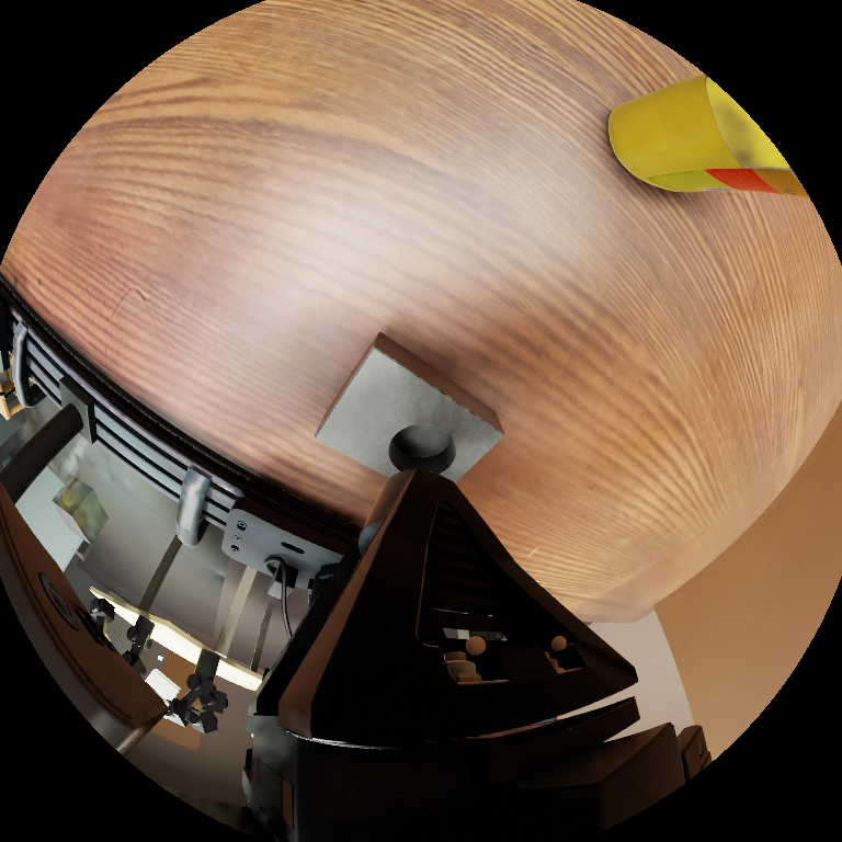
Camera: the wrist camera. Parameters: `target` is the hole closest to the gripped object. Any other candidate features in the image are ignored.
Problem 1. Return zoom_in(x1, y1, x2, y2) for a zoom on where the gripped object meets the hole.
zoom_in(310, 360, 530, 580)
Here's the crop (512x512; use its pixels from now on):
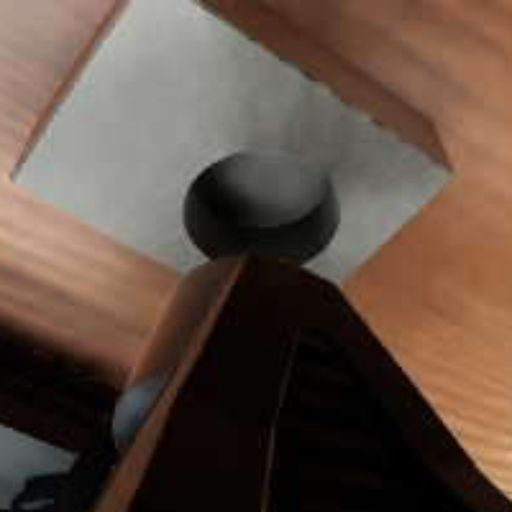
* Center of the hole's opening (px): x=261, y=216
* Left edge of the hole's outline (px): x=182, y=217
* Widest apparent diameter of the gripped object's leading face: 202 px
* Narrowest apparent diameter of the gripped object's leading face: 150 px
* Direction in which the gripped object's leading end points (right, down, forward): [0.20, -0.41, 0.89]
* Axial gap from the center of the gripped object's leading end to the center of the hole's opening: 40.8 mm
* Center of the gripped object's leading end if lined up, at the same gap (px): x=265, y=366
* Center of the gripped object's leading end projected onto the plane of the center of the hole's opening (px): x=258, y=189

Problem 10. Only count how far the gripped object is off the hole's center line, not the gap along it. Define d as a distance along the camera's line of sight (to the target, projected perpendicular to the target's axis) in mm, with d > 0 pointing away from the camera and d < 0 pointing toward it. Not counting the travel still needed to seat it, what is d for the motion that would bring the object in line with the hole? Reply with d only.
6.9

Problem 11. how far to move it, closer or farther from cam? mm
farther, 6.9 mm

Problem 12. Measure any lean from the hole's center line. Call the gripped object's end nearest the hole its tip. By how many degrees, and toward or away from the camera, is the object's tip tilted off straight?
8 degrees, away from the camera.

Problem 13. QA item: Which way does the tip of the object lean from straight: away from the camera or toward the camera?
The tip leans 8° away from the camera.

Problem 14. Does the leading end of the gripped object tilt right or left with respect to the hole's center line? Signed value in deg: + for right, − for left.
+12

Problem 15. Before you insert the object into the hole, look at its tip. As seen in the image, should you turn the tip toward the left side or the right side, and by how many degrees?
The left side, 12 degrees
